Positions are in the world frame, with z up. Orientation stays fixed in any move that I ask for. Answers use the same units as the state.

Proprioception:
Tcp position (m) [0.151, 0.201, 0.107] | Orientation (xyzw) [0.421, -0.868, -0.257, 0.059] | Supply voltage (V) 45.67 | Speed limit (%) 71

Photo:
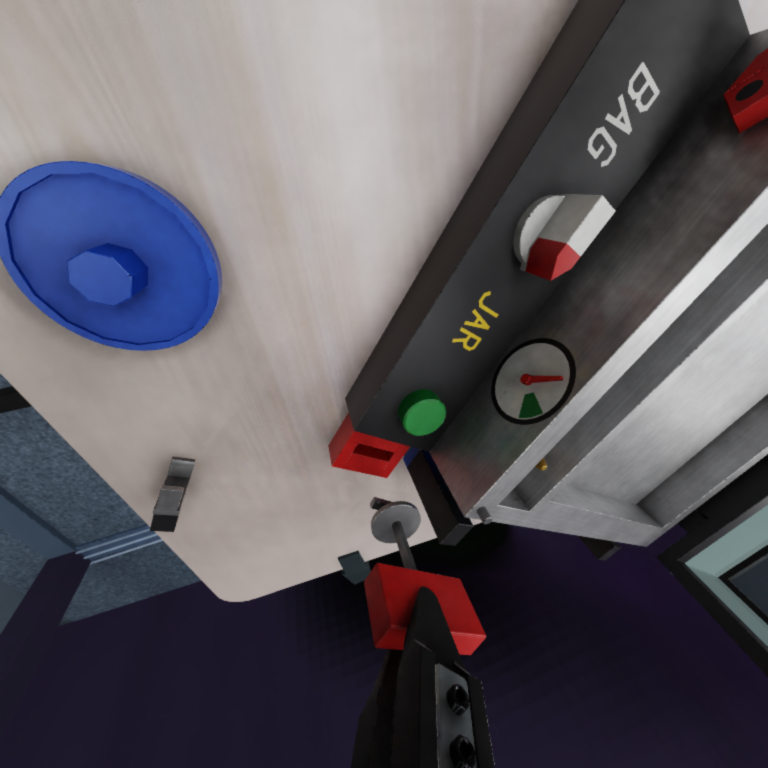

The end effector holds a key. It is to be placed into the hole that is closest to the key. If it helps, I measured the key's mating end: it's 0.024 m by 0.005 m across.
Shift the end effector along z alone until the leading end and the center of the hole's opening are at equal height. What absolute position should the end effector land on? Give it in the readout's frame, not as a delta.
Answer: [0.151, 0.201, 0.073]
